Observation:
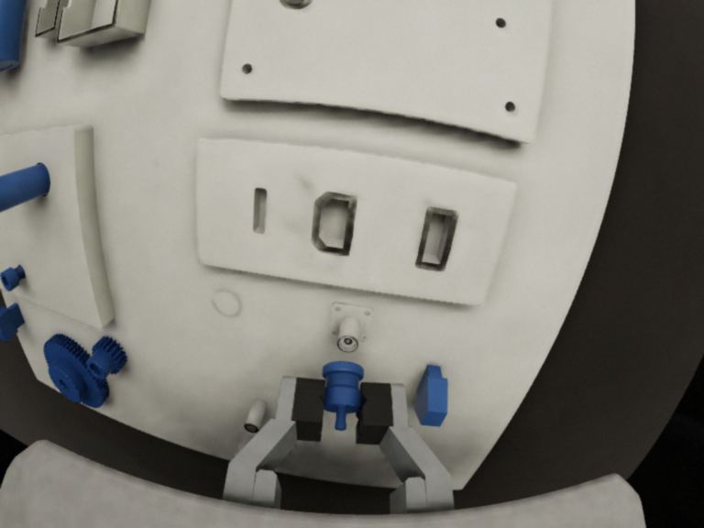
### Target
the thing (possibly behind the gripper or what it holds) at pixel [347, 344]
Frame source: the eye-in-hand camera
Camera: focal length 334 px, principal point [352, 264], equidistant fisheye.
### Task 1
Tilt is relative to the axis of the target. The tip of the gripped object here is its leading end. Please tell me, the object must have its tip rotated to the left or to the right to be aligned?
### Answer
To the right.
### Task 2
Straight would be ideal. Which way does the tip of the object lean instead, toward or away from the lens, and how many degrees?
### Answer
Toward the lens, 27°
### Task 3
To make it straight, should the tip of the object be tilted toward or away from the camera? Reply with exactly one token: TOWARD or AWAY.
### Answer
AWAY
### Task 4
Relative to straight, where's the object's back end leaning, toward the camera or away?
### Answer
It's leaning away from the camera.
